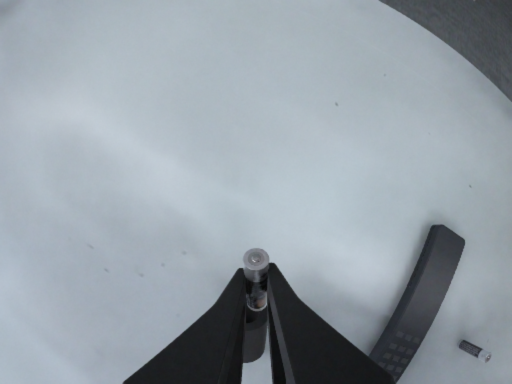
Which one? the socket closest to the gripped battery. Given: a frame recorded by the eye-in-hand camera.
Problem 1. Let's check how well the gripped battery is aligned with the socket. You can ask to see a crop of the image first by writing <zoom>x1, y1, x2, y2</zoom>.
<zoom>210, 220, 320, 330</zoom>
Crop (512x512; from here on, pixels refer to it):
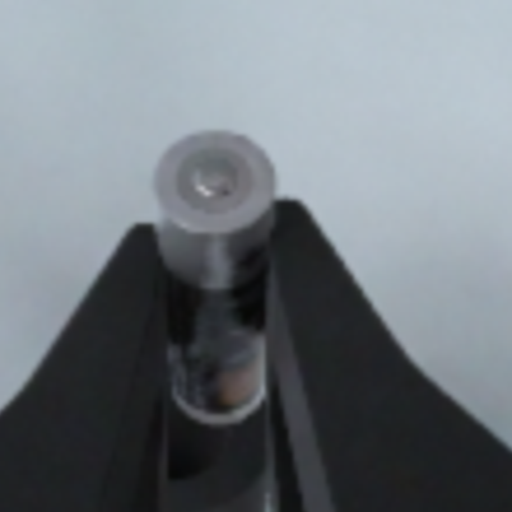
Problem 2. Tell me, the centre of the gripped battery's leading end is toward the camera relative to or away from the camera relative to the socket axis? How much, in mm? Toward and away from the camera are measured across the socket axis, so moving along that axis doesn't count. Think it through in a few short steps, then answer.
Leading end at (218, 385), socket at (165, 429)
Gap along the axis ≈ 8.3 mm
Pushed straight in, it lands at (215, 429)
Its miss has a component of 2.2 px away from the camera
Scale that way ≈ 6.67 px/mm
Offset = 2.2 / 6.67 = 0.3 mm
Final answer: 0.3 mm away
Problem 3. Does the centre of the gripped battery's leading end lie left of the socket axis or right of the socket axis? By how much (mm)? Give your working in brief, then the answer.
Leading end at (218, 385), socket at (165, 429)
Gap along the axis ≈ 8.3 mm
Pushed straight in, it lands at (215, 429)
Its miss has a component of 50.1 px right
Scale that way ≈ 8.7 px/mm
Offset = 50.1 / 8.7 = 5.8 mm
Final answer: 5.8 mm right
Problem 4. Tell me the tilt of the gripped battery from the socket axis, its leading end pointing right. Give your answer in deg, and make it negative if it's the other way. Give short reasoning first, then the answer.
Leading end at (218, 385)
30 mm back along its center line: (216, 257)
If it were straight, that would be at (231, 185)
The difference has a component of 13.5 px left
At about 10.8 px/mm, that's 13.5 / 10.8 = 1.2 mm
Its back end leans asin(1.2 / 30) = 2° that way, so its leading end points right
Final answer: 2
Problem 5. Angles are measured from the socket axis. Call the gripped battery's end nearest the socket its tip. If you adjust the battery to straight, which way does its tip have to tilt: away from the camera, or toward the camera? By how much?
Toward the camera, 17 degrees
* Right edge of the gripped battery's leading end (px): (265, 385)
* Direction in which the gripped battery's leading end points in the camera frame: [0.01, 0.73, 0.68]
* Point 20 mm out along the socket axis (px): (167, 315)
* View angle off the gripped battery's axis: 23°
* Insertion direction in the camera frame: [-0.04, 0.90, 0.44]
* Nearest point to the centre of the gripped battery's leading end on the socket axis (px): (166, 385)
